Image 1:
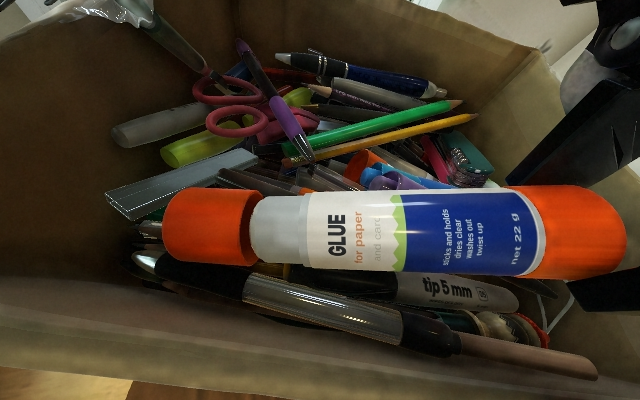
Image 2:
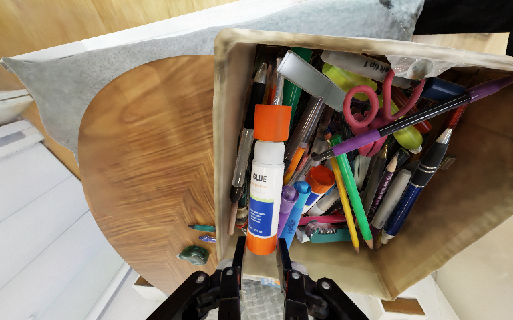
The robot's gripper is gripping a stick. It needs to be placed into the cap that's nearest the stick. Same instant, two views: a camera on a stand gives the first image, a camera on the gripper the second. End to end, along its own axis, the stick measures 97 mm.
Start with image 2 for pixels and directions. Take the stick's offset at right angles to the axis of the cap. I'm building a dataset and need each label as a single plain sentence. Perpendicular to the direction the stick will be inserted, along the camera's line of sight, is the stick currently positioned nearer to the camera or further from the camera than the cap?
It is positioned further from the camera.

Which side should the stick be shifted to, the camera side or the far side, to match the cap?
The camera side, 1.5 mm.

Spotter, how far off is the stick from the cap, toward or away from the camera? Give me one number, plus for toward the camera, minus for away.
-1.5 mm

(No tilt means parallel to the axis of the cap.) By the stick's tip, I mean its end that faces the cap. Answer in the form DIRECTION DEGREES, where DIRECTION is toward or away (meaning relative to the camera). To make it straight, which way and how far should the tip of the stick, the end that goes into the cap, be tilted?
toward 8

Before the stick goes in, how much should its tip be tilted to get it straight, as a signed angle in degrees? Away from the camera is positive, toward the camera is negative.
-8°
